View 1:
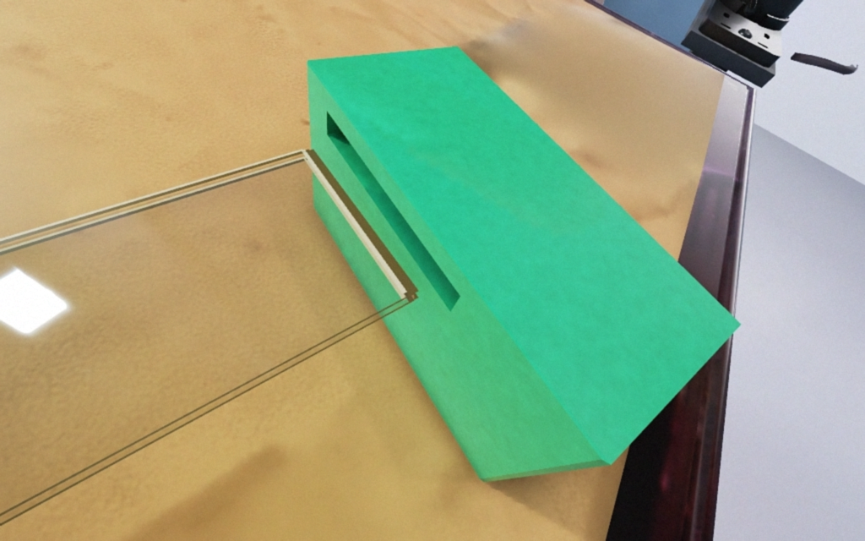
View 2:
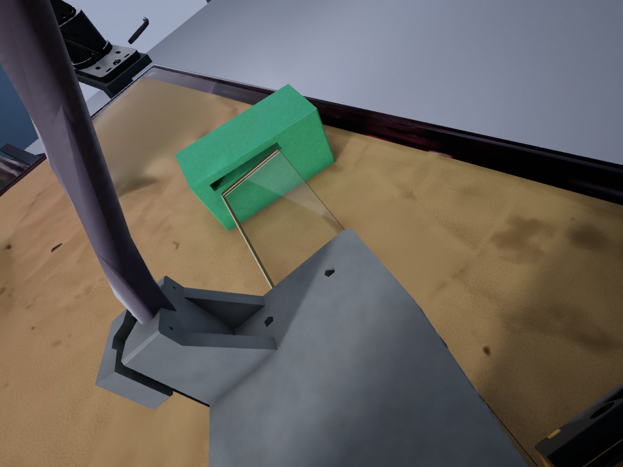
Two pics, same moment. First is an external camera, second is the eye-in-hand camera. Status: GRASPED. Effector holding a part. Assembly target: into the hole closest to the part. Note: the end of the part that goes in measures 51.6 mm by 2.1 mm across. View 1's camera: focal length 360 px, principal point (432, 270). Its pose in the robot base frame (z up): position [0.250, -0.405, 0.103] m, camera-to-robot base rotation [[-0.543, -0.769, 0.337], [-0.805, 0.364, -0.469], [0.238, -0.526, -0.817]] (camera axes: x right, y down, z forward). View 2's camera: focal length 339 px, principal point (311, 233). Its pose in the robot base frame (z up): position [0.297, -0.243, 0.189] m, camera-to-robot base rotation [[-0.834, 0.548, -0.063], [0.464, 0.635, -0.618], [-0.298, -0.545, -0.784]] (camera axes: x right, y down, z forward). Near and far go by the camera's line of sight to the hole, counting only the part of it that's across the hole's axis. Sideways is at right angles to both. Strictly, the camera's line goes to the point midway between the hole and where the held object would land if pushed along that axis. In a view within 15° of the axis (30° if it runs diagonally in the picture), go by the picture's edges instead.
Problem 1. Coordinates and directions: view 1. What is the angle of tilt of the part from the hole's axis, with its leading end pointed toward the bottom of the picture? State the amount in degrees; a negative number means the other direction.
-4
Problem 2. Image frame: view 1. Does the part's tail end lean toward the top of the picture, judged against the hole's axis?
no
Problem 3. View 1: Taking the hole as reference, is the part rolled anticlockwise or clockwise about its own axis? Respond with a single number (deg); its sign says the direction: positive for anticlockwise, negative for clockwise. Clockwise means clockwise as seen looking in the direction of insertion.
11
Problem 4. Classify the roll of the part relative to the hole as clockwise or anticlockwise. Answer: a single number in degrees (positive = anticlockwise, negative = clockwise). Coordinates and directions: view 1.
11
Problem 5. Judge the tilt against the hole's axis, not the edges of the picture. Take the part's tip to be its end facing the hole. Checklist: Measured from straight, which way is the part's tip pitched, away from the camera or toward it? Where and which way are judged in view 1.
The tip is pitched 5° toward the camera.
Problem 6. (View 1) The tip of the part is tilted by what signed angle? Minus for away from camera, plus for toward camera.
+5°
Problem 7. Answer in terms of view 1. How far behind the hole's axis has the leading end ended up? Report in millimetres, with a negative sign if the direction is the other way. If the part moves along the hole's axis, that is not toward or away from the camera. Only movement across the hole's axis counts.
0.2
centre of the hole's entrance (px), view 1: (383, 202)
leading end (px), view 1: (360, 210)
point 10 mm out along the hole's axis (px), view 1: (341, 216)
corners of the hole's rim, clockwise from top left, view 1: (326, 110), (460, 296), (450, 311), (327, 134)
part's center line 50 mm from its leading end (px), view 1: (82, 319)
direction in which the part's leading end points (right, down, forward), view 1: [0.83, -0.42, 0.38]
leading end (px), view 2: (249, 171)
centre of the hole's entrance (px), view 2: (246, 166)
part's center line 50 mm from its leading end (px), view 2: (281, 219)
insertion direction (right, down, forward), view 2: [-0.46, -0.63, 0.62]
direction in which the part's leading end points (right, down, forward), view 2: [-0.49, -0.69, 0.53]
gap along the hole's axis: 5.7 mm
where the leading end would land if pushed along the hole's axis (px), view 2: (246, 166)
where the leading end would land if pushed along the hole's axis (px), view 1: (383, 203)
